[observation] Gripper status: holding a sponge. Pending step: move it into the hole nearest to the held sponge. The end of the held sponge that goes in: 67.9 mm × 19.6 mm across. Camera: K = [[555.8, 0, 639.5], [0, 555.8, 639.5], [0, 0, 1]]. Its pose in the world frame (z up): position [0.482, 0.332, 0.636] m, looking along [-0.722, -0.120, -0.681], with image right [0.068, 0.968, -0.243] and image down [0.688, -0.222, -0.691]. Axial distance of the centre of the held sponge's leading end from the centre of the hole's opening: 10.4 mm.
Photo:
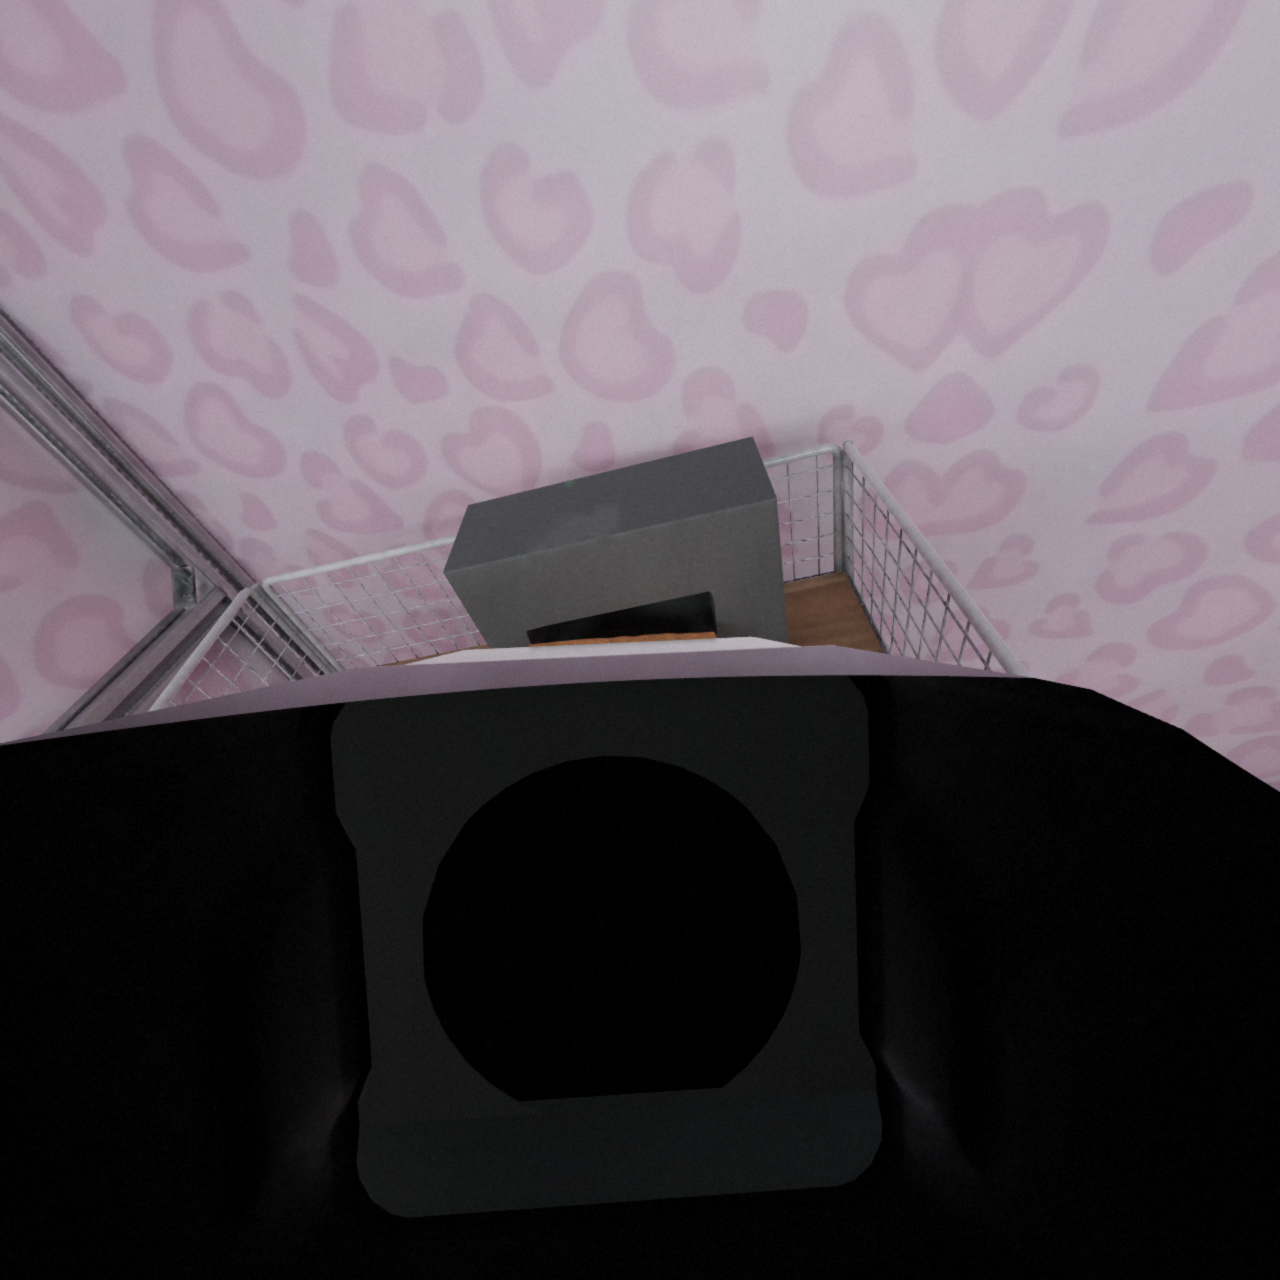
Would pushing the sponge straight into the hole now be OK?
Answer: No. Tilt the sponge's tail end 4° to the far side, pivoting on its leading end. Roll it 12° counterclockwise, as seen from its tail end. Then push it straight in.
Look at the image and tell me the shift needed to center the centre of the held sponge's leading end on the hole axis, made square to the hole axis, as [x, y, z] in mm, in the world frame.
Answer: [0.0, 0.2, -0.2]
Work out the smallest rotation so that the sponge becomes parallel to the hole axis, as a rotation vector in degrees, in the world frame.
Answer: [0, 3, -2]
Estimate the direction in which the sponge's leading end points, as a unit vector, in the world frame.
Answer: [-1.00, 0.01, -0.06]
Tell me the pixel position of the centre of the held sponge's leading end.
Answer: (622, 652)
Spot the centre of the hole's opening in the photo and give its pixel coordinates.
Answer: (623, 633)
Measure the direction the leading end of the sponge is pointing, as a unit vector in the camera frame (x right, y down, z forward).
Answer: [-0.05, -0.65, 0.76]
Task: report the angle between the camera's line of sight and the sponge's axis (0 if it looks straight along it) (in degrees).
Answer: 42
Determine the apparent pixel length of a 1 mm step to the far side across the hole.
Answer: 1.9
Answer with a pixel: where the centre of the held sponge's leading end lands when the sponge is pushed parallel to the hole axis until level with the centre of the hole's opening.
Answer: (622, 633)
